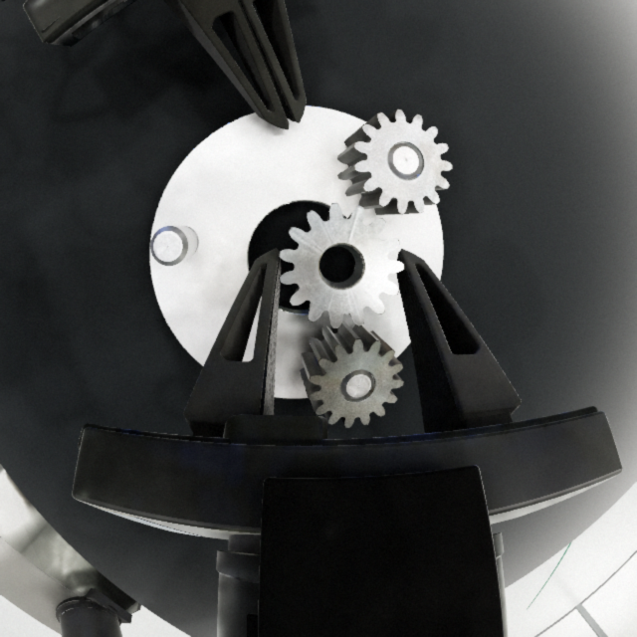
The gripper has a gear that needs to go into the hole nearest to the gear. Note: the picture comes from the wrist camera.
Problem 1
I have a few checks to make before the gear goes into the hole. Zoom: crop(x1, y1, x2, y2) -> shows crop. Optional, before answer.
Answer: crop(150, 150, 410, 410)
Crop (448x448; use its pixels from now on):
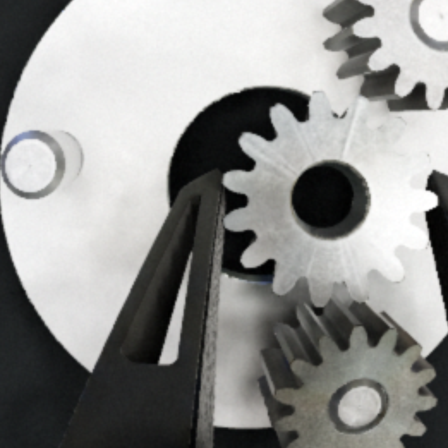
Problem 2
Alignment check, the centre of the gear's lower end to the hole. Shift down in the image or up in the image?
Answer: up
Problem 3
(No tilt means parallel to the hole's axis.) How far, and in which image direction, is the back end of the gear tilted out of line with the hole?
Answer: 11° to the left
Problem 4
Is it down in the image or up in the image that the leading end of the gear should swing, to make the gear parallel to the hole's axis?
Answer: up
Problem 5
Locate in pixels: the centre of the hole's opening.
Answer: (268, 186)
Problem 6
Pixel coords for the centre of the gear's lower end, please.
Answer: (322, 196)
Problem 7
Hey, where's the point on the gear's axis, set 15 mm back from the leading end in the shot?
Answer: (326, 198)
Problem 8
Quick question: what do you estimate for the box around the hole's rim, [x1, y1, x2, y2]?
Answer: [168, 86, 363, 281]
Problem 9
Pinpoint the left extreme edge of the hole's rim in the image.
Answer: (166, 189)
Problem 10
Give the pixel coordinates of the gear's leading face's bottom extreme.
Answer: (321, 285)
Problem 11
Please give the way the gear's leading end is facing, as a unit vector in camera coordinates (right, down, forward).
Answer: [0.00, -0.19, 0.98]
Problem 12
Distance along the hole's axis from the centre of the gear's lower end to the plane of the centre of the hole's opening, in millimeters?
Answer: Hard to tell from nearly end-on: about 0 to 16 mm. A look from the side would help.
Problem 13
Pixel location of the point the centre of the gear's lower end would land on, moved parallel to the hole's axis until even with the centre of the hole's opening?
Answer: (311, 191)
